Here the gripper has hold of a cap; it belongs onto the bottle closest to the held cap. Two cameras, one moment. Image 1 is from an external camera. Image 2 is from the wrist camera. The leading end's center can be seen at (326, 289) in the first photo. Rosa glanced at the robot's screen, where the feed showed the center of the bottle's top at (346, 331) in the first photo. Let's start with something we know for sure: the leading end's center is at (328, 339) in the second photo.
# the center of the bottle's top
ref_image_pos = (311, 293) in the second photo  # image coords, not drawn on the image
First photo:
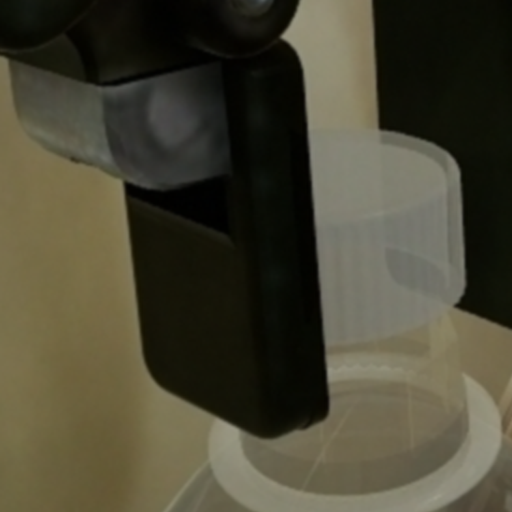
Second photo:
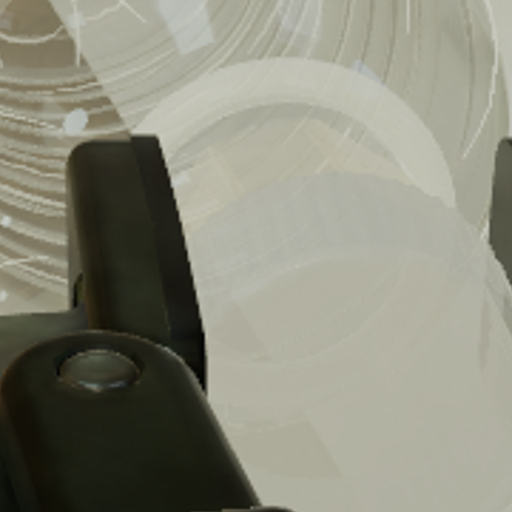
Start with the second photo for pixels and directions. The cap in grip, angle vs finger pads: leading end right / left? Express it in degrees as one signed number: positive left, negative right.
-1
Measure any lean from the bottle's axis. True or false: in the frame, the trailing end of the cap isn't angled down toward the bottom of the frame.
False
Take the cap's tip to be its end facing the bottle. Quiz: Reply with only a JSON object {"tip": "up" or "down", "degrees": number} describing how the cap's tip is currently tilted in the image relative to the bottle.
{"tip": "up", "degrees": 4}
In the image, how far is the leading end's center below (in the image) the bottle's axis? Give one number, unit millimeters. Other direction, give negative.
2.2
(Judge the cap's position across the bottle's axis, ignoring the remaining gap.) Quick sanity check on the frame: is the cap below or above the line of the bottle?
Below
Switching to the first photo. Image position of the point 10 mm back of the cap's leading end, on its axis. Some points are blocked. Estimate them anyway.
(321, 199)
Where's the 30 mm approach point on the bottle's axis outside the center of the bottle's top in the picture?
(323, 68)
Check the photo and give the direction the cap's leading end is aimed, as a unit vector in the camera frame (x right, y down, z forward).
[0.04, 0.93, 0.36]
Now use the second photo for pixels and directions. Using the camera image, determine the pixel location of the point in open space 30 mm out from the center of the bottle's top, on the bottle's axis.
(418, 458)
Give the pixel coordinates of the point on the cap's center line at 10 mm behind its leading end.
(348, 401)
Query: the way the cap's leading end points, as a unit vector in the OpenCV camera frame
[0.00, -0.39, 0.92]
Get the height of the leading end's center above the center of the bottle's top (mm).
4.5 mm
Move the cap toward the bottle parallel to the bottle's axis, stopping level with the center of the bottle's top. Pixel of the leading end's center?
(314, 317)
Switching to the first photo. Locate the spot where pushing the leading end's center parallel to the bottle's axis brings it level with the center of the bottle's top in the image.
(330, 325)
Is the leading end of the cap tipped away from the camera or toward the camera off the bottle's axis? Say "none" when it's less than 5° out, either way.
toward
